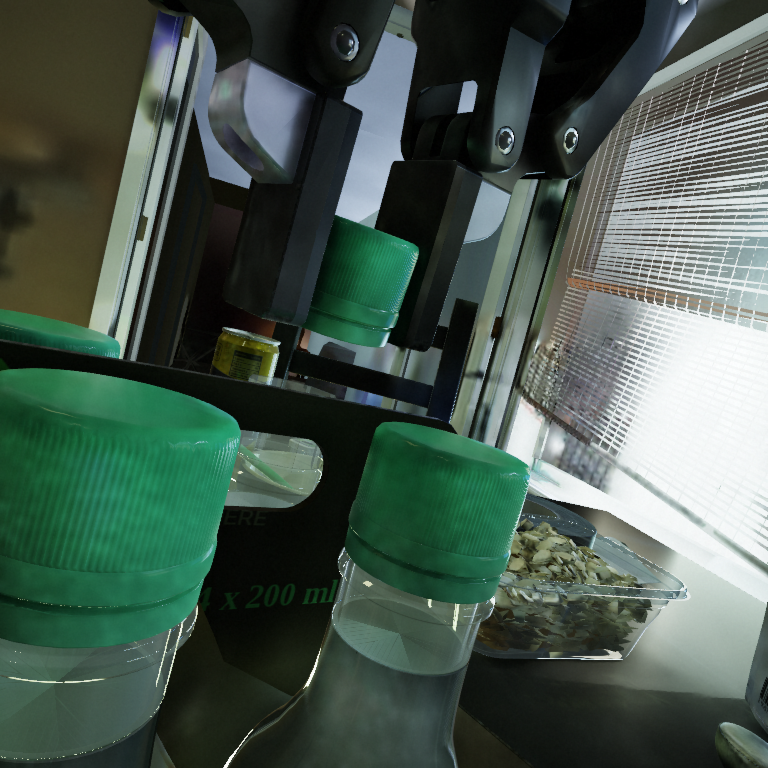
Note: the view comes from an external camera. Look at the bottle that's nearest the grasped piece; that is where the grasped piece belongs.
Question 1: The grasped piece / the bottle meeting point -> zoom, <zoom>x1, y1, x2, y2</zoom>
<zoom>120, 160, 480, 520</zoom>
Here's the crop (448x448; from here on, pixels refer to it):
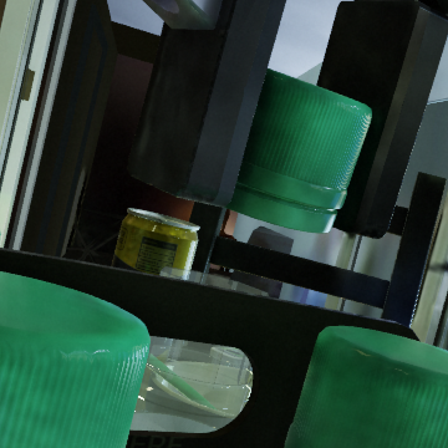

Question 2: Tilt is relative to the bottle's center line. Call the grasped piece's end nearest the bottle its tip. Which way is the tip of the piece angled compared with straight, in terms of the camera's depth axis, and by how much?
Away from the camera, 9°

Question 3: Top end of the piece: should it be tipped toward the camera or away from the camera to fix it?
away

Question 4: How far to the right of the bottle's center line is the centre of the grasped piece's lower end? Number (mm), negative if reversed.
3.3

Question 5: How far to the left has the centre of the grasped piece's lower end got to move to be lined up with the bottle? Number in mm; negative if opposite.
3.3

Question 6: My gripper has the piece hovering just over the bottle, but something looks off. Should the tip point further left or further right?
Further right.

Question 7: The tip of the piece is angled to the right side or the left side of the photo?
It is angled to the left side.

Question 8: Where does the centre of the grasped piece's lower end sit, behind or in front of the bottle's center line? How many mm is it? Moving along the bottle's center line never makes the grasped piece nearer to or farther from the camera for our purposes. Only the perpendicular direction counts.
In front, 14.2 mm

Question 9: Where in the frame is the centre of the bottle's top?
(216, 282)

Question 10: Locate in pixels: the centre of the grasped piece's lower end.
(256, 205)

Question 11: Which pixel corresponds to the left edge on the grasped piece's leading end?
(180, 179)

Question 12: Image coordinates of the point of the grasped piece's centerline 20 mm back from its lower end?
(296, 84)

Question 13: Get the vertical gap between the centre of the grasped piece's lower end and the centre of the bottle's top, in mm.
15.5 mm

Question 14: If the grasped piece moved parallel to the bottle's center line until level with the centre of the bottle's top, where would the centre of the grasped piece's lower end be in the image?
(232, 297)

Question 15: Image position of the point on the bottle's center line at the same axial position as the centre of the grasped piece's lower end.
(238, 199)

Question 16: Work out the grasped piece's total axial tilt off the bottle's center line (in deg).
9 degrees
